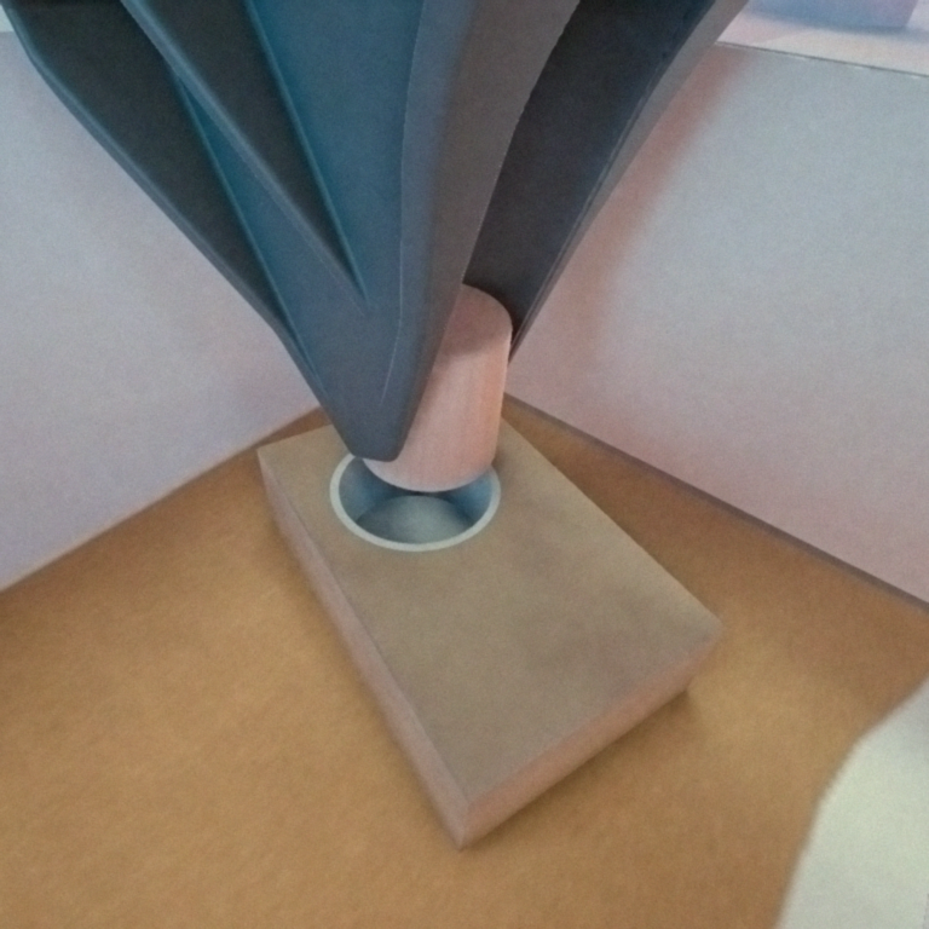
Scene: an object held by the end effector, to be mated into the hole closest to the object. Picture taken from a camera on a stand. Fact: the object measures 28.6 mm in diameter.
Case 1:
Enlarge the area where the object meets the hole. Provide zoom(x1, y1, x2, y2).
zoom(310, 340, 570, 600)
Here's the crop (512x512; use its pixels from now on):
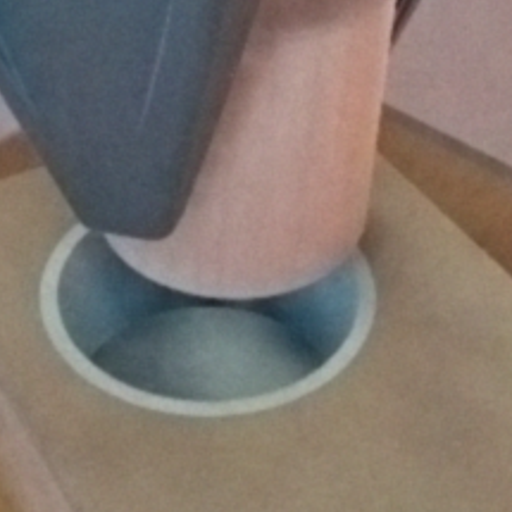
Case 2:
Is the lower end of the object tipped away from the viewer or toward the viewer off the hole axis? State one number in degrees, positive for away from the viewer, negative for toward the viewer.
+1
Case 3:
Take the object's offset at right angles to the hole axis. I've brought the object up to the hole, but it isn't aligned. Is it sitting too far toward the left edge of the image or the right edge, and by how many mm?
The right edge, 2 mm
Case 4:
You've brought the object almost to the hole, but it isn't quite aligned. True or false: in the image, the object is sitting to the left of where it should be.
False
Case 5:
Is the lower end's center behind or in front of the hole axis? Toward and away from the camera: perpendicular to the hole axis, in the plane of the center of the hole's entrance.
Behind
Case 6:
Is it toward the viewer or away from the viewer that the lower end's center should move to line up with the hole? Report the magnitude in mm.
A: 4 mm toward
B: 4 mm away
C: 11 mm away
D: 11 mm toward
D
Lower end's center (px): x=232, y=203
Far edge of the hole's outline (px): x=213, y=190
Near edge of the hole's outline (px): x=205, y=401
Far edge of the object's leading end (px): x=234, y=122
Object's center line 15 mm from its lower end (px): x=236, y=89
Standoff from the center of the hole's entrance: 1 mm
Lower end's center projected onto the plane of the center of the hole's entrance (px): x=232, y=213
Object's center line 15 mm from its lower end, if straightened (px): x=236, y=87
